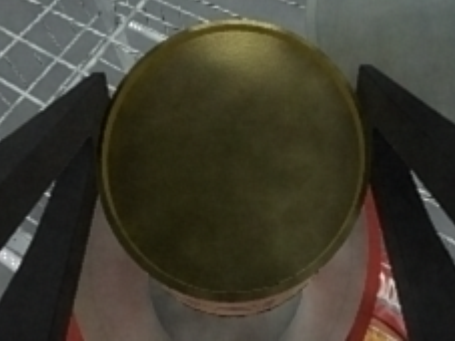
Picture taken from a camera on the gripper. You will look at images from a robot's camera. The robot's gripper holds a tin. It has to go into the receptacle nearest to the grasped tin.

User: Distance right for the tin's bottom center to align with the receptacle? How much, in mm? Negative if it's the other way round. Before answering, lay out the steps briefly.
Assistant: Bottom at [235, 183], receptacle at [220, 217]
Gap along the axis ≈ 6.8 mm
Pushed straight in, it lands at [235, 190]
Its miss has a component of 14.6 px right
Scale that way ≈ 3.32 px/mm
Offset = 14.6 / 3.32 = 4.4 mm
Final answer: -4.4

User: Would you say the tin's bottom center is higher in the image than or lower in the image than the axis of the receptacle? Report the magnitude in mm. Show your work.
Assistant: Bottom at [235, 183], receptacle at [220, 217]
Gap along the axis ≈ 6.8 mm
Pushed straight in, it lands at [235, 190]
Its miss has a component of 26.6 px toward the top of the picture
Scale that way ≈ 3.68 px/mm
Offset = 26.6 / 3.68 = 7.2 mm
Final answer: 7.2 mm higher

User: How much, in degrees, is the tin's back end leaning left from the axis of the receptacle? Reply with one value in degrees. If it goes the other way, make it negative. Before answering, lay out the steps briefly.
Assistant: Bottom at [235, 183]
30 mm back along its center line: [234, 148]
If it were straight, that would be at [232, 147]
The difference has a component of 2.3 px right
At about 4.06 px/mm, that's 2.3 / 4.06 = 0.6 mm
Its back end leans asin(0.6 / 30) = 1° that way, so its bottom points left
Final answer: -1

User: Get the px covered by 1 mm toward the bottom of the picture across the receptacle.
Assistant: 3.8

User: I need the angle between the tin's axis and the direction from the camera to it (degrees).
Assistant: 15

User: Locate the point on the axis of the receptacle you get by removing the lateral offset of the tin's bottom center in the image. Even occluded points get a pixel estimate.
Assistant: [219, 211]

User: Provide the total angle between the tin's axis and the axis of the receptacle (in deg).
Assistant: 1
